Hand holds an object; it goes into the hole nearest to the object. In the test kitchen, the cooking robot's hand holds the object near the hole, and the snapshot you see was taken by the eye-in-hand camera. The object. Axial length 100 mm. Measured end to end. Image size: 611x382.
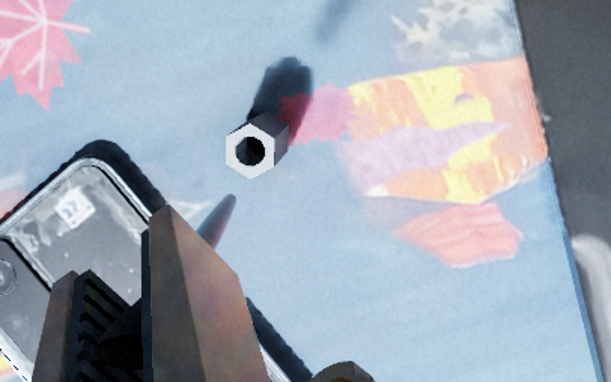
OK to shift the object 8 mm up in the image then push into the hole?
Not yet. Tilt the object's rear end 7 degrees left and 3 degrees down in the image, pivoting on its leading end. Then make that move, and push it straight in.
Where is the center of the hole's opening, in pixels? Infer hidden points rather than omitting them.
(250, 151)
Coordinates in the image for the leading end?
(230, 200)
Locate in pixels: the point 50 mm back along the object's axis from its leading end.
(196, 253)
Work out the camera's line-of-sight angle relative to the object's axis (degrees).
15 degrees
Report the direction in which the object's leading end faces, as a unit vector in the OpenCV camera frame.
[-0.02, -0.06, 1.00]
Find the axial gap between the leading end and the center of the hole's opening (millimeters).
23 mm
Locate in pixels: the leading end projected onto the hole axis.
(229, 169)
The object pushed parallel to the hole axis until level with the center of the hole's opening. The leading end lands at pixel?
(250, 179)
